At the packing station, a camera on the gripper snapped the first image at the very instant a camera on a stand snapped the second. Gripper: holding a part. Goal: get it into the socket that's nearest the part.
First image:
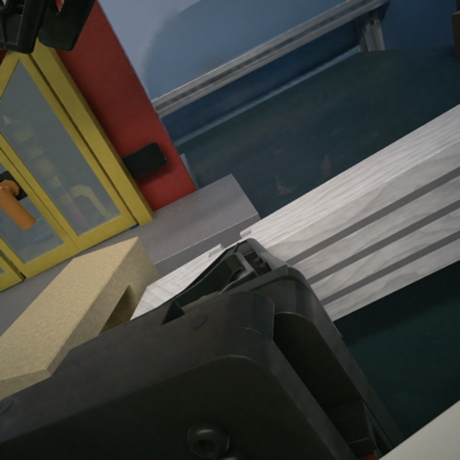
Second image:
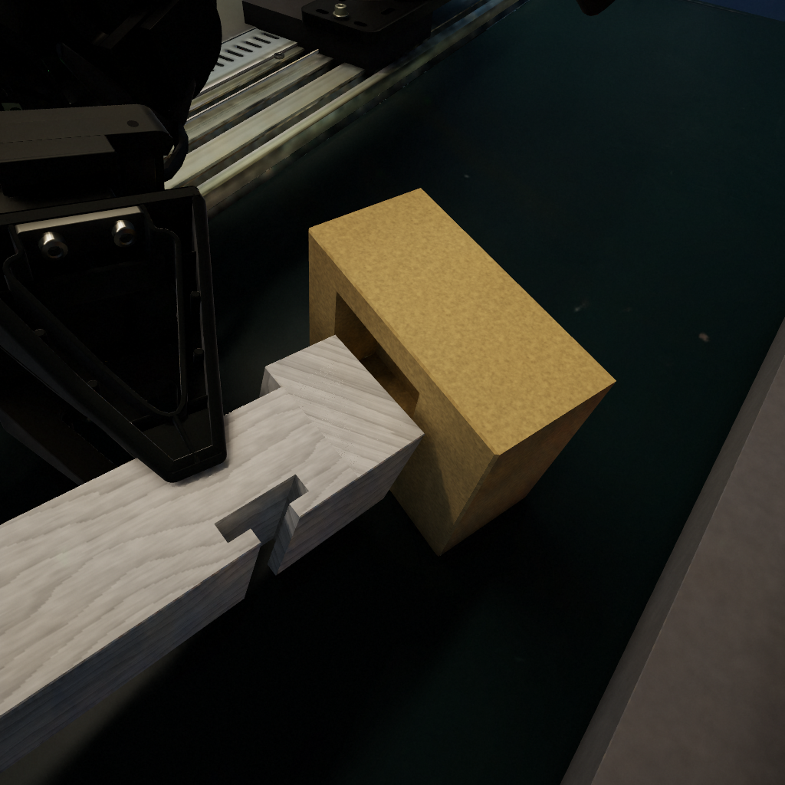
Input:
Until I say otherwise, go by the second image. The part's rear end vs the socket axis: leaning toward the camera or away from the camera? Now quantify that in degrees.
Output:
Toward, 12.3 degrees

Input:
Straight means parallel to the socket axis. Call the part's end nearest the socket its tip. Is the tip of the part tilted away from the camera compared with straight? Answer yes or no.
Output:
yes

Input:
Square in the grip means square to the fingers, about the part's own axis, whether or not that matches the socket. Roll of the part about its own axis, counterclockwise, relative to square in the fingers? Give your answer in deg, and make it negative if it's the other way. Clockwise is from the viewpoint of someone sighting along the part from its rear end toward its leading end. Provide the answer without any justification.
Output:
-0.8

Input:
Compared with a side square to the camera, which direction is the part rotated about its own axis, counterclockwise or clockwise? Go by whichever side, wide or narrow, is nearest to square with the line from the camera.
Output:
Counterclockwise

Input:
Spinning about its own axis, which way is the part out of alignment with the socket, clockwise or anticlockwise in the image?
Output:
It's out clockwise.

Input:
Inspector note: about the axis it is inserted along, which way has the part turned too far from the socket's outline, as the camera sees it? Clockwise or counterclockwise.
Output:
clockwise

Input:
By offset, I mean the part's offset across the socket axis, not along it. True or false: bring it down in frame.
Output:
False
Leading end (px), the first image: [162, 342]
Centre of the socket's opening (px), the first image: [135, 351]
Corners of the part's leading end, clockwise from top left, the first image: [146, 286], [194, 345], [181, 408], [120, 338]
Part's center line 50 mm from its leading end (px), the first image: [254, 293]
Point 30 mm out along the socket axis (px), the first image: [195, 337]
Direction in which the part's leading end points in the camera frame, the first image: [-0.84, 0.49, 0.23]
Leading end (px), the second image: [361, 420]
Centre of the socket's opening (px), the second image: [369, 381]
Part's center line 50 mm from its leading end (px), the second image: [224, 500]
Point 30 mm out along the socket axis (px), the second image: [288, 422]
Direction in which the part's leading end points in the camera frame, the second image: [0.71, -0.41, 0.58]
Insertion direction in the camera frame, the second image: [0.81, -0.43, 0.39]
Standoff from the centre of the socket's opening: 8.5 mm
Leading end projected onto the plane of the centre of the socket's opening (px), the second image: [382, 409]
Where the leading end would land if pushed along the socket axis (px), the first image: [147, 346]

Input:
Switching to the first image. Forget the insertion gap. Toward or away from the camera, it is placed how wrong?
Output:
Too far away from the camera

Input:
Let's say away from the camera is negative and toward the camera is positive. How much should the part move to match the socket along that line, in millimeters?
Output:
+9.9 mm
